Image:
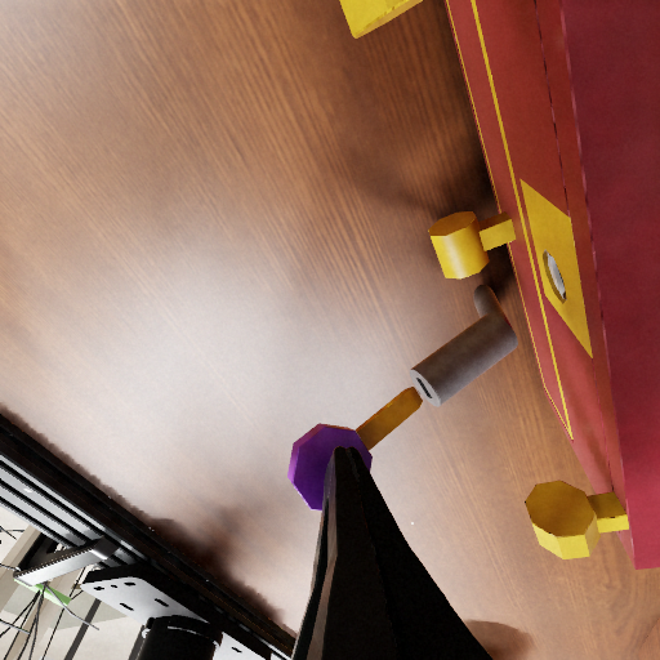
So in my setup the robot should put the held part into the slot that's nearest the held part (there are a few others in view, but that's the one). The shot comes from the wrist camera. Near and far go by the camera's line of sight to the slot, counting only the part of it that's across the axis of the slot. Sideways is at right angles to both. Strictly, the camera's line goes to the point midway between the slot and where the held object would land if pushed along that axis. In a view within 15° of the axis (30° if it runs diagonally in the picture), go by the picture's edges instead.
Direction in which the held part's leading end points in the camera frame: [0.78, -0.54, 0.30]
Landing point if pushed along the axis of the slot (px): [428, 386]
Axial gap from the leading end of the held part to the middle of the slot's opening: 0.48 cm
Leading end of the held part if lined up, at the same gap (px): [414, 395]
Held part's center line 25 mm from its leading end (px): [365, 437]
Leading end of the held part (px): [418, 393]

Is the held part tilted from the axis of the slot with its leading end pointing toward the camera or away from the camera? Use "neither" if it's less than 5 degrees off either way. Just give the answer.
Away
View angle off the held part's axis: 67.9 degrees

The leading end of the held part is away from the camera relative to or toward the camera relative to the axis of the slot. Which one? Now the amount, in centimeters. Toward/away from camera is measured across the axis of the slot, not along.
Toward, 0.59 cm

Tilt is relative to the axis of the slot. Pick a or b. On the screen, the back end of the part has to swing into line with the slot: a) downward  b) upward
b

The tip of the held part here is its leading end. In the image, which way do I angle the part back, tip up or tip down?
Tip down
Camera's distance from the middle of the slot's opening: 15.2 cm

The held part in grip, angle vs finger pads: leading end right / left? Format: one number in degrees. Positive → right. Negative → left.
51.6
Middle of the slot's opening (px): [424, 388]
